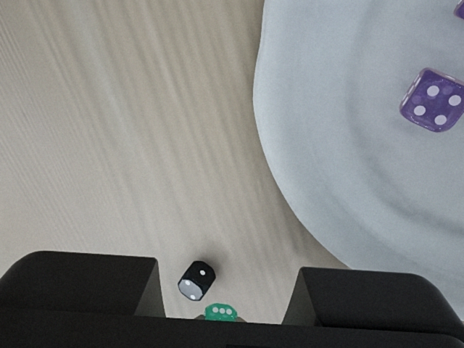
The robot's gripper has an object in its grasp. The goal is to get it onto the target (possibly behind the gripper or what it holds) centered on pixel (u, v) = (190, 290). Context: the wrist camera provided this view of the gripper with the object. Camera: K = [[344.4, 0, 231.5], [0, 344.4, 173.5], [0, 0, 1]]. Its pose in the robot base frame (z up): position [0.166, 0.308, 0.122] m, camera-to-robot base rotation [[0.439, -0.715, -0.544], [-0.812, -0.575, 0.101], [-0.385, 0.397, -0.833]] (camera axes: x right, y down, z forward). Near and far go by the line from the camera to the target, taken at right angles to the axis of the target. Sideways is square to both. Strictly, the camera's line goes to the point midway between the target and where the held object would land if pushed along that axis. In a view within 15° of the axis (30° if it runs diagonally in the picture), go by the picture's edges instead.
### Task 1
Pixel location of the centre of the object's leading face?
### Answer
(220, 311)
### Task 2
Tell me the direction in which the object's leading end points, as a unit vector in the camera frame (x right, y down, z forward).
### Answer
[0.03, -0.59, 0.81]
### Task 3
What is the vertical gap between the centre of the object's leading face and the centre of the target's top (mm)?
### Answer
4 mm
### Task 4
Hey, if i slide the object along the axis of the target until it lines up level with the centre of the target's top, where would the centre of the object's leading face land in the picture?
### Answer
(223, 304)
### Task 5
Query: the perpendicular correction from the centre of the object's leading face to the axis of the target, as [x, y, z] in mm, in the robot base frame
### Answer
[-6.5, 16.6, 0.0]
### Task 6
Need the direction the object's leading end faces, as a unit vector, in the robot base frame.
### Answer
[-0.01, 0.40, -0.92]
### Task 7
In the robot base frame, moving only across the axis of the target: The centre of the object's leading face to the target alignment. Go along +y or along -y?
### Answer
+y
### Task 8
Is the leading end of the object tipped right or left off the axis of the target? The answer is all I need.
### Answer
left
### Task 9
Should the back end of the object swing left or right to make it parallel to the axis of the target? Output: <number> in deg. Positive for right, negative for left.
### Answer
-24
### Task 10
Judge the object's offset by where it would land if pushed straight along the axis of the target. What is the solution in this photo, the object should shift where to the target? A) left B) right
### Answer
A
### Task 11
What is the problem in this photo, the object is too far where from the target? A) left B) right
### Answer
B
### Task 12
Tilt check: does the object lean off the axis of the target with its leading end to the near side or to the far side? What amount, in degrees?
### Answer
near side, 1 degree
